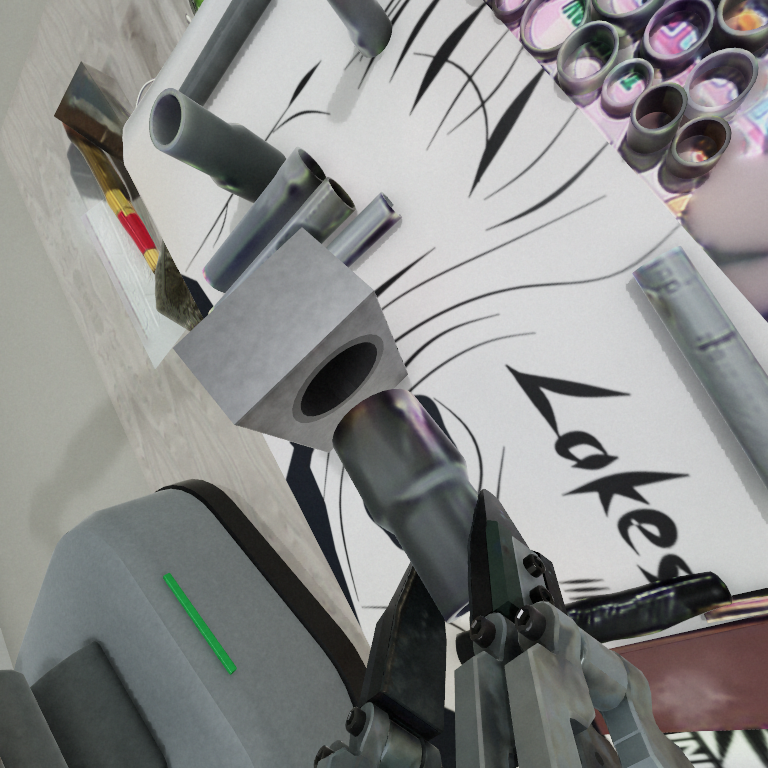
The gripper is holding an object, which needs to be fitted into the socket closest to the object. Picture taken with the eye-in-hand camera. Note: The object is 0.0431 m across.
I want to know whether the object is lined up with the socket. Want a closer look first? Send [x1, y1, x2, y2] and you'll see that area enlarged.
[260, 310, 560, 610]
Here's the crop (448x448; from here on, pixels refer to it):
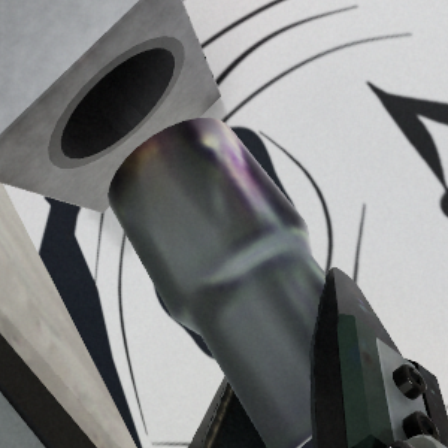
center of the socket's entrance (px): (120, 105)
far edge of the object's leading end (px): (195, 197)
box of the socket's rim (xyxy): [61, 48, 174, 158]
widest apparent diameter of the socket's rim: 148 px
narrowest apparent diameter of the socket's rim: 58 px
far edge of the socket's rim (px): (138, 124)
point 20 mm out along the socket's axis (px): (162, 148)
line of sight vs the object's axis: 59°
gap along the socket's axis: 27.8 mm
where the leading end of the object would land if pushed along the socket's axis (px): (114, 110)
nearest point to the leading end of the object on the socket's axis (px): (179, 166)
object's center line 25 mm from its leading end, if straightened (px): (232, 231)
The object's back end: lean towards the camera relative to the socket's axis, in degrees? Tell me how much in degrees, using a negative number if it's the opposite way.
+17
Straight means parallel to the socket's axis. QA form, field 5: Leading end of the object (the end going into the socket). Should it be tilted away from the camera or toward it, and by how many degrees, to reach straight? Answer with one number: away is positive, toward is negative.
-17°
